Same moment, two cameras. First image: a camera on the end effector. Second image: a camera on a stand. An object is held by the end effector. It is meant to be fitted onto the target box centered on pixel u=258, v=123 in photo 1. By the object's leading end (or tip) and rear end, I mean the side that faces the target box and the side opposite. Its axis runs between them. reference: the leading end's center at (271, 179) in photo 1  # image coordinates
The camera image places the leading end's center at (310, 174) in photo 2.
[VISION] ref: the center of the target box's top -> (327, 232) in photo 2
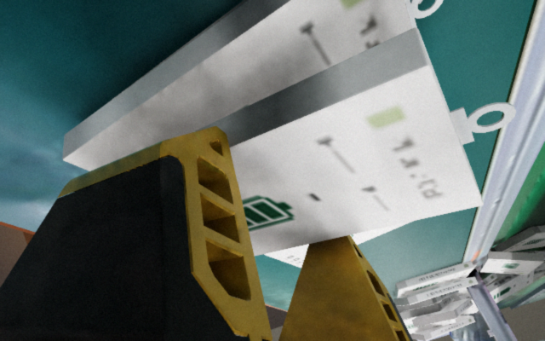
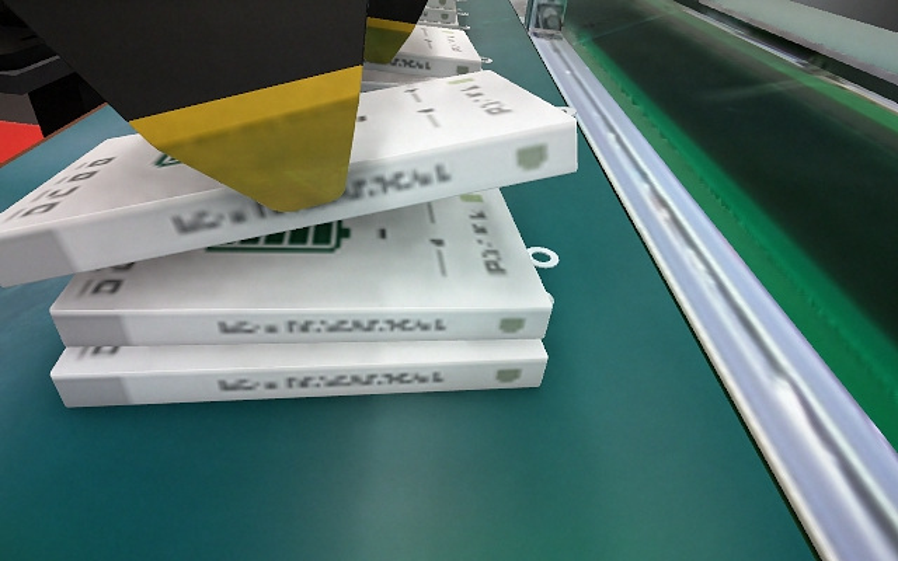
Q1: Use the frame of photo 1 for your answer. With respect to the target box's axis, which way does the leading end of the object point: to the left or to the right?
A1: Right
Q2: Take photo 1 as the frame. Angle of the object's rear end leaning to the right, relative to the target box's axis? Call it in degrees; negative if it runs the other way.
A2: -14.2
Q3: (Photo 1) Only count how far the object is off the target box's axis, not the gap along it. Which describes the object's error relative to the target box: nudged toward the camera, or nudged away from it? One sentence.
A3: It's nudged away from the camera.
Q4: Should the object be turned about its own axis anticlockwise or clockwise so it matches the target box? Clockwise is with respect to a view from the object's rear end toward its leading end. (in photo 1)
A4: Clockwise
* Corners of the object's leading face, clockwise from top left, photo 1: (80, 184), (416, 24), (474, 174), (212, 243)
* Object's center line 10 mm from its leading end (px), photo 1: (271, 202)
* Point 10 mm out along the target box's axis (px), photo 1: (264, 142)
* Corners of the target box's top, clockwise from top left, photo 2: (147, 174), (499, 185), (555, 307), (44, 311)
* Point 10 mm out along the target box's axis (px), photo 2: (326, 205)
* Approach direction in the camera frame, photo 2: [-0.10, 0.81, 0.58]
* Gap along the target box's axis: 0.0232 m
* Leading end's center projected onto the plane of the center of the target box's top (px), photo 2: (314, 242)
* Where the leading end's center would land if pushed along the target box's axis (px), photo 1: (258, 134)
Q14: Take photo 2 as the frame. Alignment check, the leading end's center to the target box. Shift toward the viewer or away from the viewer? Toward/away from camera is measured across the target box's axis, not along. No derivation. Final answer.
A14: Away
